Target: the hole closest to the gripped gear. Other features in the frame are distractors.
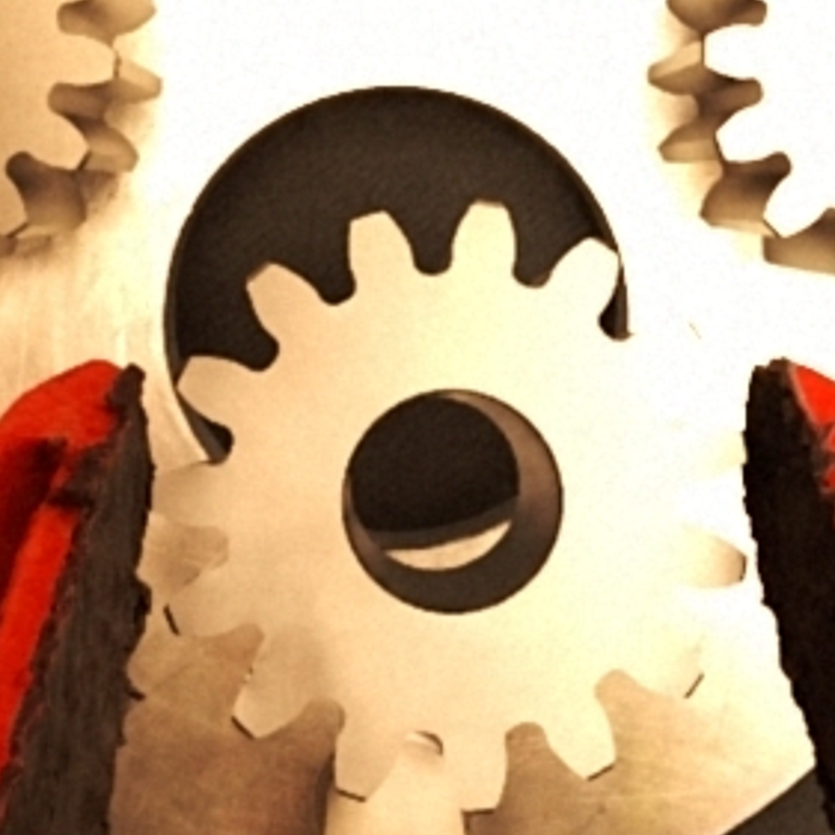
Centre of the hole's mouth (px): (397, 319)
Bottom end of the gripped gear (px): (434, 482)
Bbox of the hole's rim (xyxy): [165, 85, 629, 547]
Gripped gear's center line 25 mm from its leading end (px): (452, 499)
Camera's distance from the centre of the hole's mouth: 14.8 cm
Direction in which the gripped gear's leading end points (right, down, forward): [-0.04, 0.10, 0.99]
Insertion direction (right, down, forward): [-0.03, -0.06, 1.00]
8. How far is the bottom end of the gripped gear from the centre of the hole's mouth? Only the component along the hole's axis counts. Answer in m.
Hard to tell when looking along the axis: probably 0.0230 to 0.0390 m. A side view would settle it.
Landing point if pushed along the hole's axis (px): (423, 425)
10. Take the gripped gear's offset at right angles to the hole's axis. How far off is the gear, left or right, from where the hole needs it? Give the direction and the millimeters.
2.8 mm right
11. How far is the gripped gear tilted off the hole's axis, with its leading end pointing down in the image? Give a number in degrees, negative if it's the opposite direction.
+9
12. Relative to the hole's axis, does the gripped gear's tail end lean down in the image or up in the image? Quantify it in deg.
Up, 9°
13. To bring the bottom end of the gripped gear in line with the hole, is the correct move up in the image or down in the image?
Up
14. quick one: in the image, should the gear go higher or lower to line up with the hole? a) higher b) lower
a
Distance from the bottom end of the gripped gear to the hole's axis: 0.0120 m
